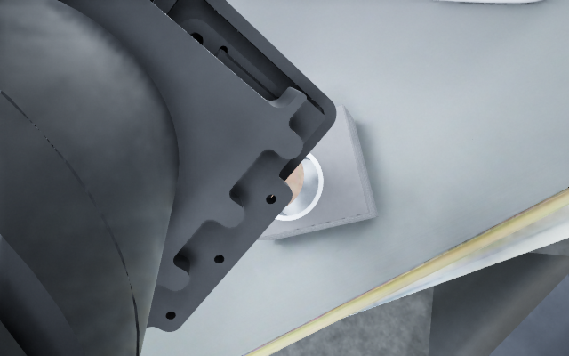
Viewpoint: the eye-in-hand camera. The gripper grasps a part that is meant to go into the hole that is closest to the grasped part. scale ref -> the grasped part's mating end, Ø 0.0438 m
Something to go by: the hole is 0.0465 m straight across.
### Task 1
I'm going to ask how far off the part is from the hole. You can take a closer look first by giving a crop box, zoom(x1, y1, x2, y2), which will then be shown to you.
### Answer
zoom(220, 140, 340, 260)
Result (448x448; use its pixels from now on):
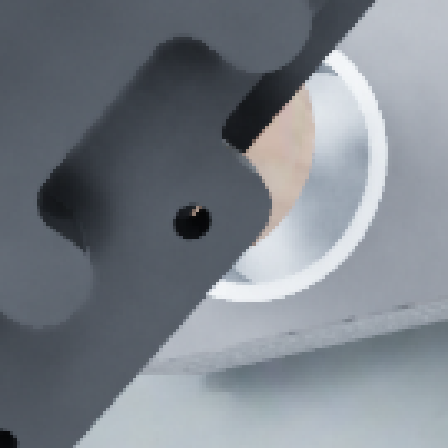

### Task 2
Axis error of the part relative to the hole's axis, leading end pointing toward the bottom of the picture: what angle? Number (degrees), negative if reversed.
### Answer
1

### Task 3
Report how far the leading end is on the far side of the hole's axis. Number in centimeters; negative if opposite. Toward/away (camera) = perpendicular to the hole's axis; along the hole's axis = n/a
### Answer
0.3

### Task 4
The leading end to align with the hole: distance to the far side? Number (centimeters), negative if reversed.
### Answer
-0.3
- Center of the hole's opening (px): (252, 161)
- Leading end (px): (200, 142)
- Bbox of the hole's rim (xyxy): [144, 42, 369, 284]
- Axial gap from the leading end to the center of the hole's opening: 1.8 cm
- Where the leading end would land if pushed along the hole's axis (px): (240, 158)
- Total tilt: 1 degree
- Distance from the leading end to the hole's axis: 0.3 cm
